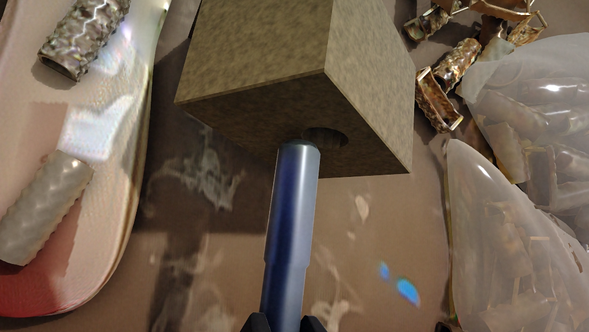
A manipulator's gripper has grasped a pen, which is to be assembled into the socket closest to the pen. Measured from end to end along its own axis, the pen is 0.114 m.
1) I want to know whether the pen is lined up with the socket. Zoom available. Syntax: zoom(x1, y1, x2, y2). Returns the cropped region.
zoom(150, 60, 420, 330)
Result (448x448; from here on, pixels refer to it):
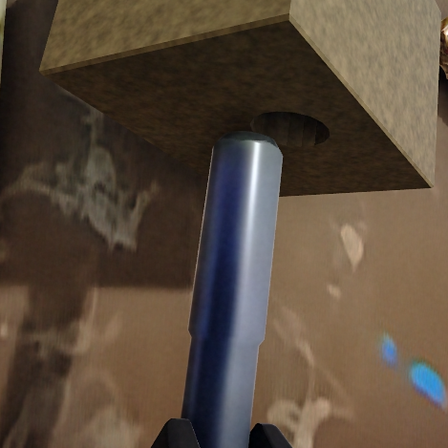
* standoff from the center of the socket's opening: 3.1 mm

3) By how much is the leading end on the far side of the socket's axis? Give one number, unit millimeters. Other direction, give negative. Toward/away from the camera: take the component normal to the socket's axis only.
-0.4
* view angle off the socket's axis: 66 degrees

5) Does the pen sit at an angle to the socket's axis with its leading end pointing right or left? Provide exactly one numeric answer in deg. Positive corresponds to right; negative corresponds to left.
-1

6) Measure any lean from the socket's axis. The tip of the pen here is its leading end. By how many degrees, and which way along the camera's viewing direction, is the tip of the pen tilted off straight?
6° toward the camera

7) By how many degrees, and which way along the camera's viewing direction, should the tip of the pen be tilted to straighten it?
6° away from the camera
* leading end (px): [249, 139]
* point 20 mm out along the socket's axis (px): [276, 235]
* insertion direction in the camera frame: [0.14, -0.93, 0.34]
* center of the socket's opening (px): [289, 130]
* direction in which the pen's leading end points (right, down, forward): [0.12, -0.96, 0.23]
